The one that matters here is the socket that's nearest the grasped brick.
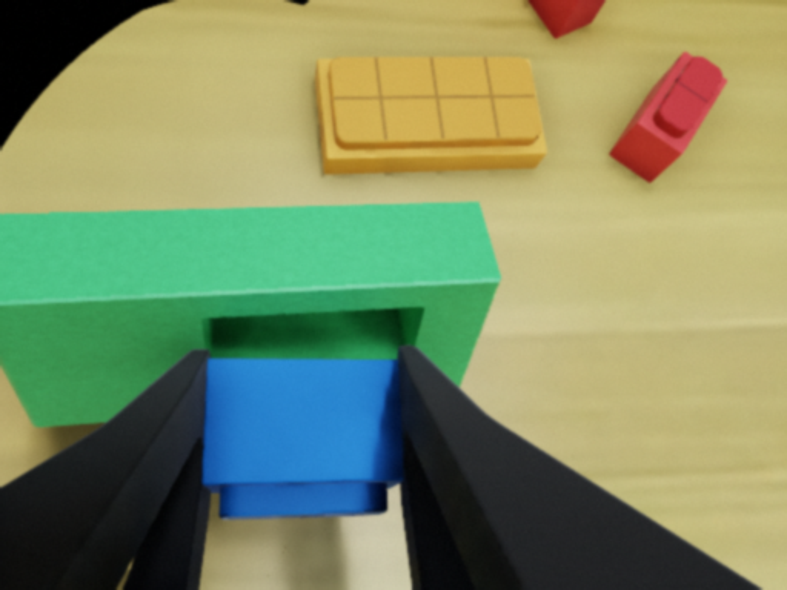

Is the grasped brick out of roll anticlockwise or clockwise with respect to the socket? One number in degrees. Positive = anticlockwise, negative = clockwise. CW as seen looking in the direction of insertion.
-1.8
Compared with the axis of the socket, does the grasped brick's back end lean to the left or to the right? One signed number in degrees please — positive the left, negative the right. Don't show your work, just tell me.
5.2
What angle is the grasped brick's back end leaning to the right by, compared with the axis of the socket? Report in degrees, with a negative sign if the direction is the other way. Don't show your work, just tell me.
-5.2
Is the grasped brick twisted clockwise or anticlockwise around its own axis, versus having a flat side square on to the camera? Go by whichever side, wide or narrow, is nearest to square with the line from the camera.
Clockwise
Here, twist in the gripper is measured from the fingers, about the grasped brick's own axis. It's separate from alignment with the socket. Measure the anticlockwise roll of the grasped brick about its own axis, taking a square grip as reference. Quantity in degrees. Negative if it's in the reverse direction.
-5.7
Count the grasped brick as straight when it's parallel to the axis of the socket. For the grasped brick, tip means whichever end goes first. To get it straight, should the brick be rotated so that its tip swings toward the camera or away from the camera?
Away from the camera
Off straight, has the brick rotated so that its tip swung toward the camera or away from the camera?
Toward the camera
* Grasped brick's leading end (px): (303, 370)
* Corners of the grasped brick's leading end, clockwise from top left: (205, 358), (403, 359), (387, 380), (210, 380)
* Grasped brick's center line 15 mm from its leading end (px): (304, 459)
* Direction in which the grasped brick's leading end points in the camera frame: [-0.04, -0.95, 0.32]
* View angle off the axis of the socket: 57.4°
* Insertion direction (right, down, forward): [-0.15, -0.80, 0.58]
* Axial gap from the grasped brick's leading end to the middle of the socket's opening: 4.5 mm
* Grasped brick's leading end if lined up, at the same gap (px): (316, 368)
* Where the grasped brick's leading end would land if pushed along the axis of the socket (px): (301, 347)
